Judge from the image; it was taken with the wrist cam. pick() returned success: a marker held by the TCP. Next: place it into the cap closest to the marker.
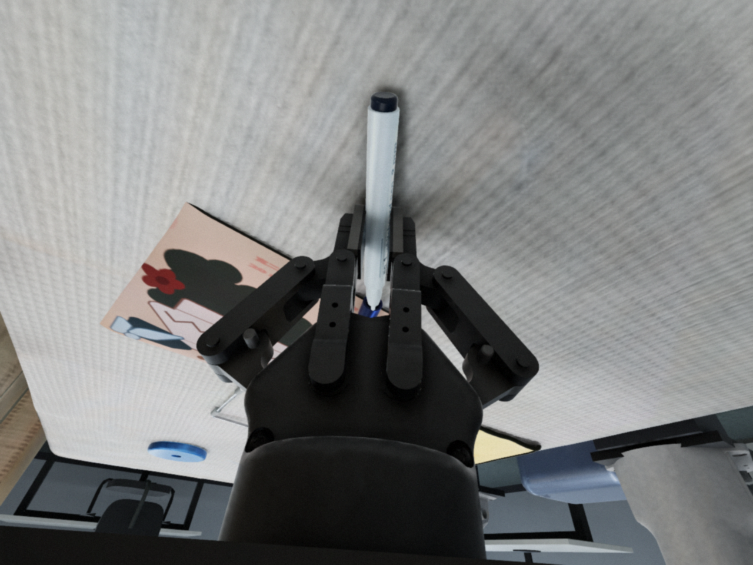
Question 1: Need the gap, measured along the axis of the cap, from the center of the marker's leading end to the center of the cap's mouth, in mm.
3.1 mm
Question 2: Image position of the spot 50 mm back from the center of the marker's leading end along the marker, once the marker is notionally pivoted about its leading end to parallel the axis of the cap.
(395, 261)
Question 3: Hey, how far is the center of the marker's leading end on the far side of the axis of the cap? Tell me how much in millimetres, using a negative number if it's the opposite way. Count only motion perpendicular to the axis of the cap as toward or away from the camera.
-8.1
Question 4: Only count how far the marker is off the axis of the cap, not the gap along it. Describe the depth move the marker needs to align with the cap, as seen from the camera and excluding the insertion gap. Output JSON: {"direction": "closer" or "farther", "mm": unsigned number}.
{"direction": "farther", "mm": 8.1}
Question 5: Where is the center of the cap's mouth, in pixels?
(373, 302)
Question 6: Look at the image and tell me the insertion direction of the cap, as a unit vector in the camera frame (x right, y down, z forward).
[-0.27, 0.63, 0.73]
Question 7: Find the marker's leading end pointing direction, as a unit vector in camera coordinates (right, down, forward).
[-0.04, 0.71, 0.71]
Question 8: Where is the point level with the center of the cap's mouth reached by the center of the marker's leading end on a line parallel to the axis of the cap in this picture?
(371, 311)
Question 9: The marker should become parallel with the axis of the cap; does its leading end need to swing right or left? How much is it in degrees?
Left, 14°
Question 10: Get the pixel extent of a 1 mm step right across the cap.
1.4
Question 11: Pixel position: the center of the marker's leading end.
(373, 309)
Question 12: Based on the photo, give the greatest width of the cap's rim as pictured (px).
16 px
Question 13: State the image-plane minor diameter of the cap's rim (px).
12 px
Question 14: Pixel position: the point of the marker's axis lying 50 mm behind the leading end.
(375, 254)
